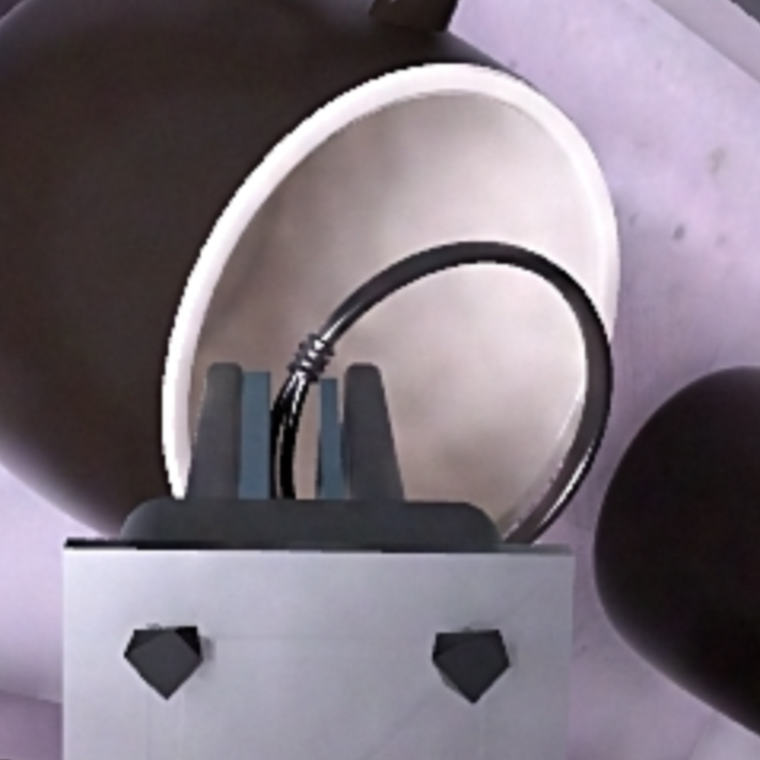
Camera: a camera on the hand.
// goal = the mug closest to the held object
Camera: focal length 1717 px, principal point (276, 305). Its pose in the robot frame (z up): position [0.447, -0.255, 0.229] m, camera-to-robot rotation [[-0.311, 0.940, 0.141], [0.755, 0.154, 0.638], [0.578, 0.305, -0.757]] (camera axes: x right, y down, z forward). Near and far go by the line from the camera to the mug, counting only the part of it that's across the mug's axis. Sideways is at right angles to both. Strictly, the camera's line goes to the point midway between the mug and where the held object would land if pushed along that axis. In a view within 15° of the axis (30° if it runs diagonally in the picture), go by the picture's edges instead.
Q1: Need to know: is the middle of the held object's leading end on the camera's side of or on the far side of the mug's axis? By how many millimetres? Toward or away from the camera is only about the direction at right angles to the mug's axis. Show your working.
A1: Leading end at (431, 423), mug at (415, 353)
Gap along the axis ≈ 10.4 mm
Pushed straight in, it lands at (376, 392)
Its miss has a component of 16.3 px towards the camera
Scale that way ≈ 5.75 px/mm
Offset = 16.3 / 5.75 = 2.8 mm
Final answer: 2.8 mm to the camera's side

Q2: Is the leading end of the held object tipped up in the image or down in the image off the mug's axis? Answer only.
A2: Up

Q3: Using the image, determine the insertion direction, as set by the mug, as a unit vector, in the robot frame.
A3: [0.00, 0.00, -1.00]

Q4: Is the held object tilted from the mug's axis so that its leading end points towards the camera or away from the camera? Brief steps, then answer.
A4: If it were straight, the held object would be seen about 47° from end-on
It's seen about 42° from end-on
Its back end leans 47 - 42 = 5° towards the camera, so its leading end points away from the camera
Final answer: Away

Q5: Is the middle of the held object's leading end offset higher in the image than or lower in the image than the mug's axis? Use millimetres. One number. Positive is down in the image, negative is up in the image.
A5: 6.5

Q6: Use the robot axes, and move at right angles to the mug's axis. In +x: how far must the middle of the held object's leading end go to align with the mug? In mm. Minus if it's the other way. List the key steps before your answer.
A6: Move down in the image ≈ -6.5 mm, along [0.98, -0.22, 0.00]
Move away from the camera ≈ 2.8 mm, along [0.22, 0.98, 0.00]
x: -6.5 × 0.98 + 2.8 × 0.22 = -5.8 mm
Final answer: -5.8
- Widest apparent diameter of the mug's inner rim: 532 px
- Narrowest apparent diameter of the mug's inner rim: 374 px
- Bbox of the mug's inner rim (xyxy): [190, 95, 604, 597]
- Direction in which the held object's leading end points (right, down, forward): [-0.45, -0.37, 0.82]
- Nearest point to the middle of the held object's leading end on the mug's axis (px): (471, 382)
